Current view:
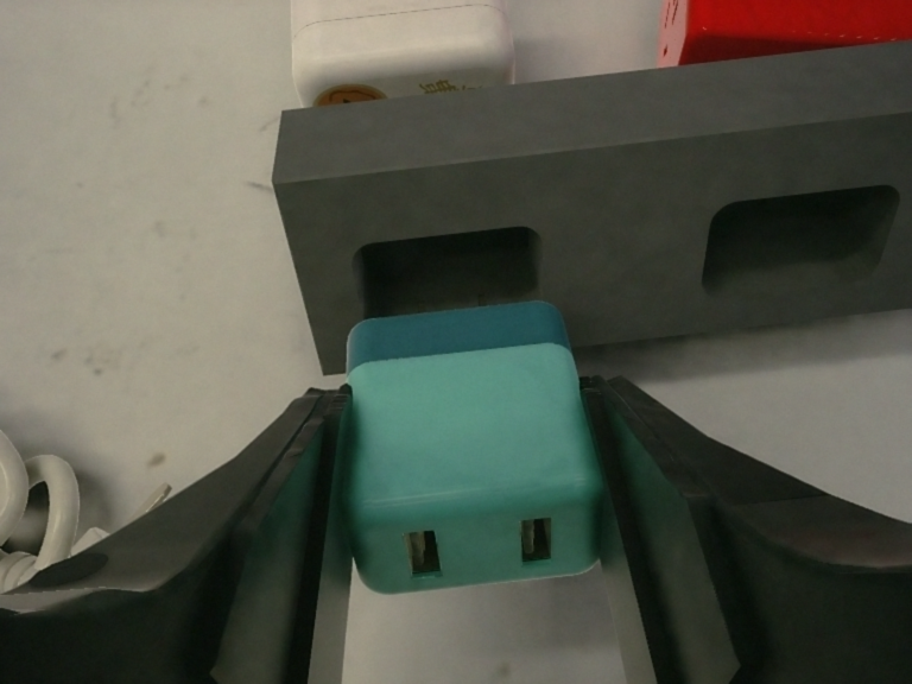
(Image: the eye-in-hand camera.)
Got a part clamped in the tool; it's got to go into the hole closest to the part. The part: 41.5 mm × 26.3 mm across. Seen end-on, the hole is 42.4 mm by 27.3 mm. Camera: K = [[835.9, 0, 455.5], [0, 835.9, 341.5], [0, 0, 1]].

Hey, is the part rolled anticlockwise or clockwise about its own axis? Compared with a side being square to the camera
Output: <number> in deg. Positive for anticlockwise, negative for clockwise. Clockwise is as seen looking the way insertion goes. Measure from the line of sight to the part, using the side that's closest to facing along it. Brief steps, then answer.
Across its leading end, its midline runs from (419, 307) to (485, 300)
Square to the camera, that would run from (419, 307) to (485, 300)
So it's rolled about 0°
Final answer: 0

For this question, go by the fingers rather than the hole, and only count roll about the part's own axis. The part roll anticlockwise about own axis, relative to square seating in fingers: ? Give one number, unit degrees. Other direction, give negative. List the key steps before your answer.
Across its leading end, its midline runs from (419, 307) to (485, 300)
Square in the fingers, that would run from (418, 306) to (485, 301)
So it's rolled about 2° anticlockwise
Final answer: 2

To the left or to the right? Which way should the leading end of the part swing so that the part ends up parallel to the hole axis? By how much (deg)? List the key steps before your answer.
Leading end at (452, 303)
50 mm back along its center line: (472, 490)
If it were straight, that would be at (475, 491)
The difference has a component of 2.7 px to the left
At about 5.9 px/mm, that's 2.7 / 5.9 = 0.5 mm
Its back end leans asin(0.5 / 50) = 1° that way, so its leading end points to the right
Final answer: Left, 1°

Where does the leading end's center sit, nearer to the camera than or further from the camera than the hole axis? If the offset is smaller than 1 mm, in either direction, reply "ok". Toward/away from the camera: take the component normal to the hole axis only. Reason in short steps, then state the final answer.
Leading end at (452, 303), hole at (450, 283)
Gap along the axis ≈ 12.1 mm
Pushed straight in, it lands at (447, 269)
Its miss has a component of 14.7 px nearer to the camera
Scale that way ≈ 3.49 px/mm
Offset = 14.7 / 3.49 = 4.2 mm
Final answer: Nearer

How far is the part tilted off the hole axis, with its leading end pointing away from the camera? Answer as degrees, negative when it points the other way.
0

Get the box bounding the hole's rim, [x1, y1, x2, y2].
[347, 223, 543, 338]

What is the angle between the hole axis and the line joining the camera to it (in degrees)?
39°

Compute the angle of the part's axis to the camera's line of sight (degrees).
39°

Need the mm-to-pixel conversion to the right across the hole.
4.4

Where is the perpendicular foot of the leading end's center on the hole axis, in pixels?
(454, 318)
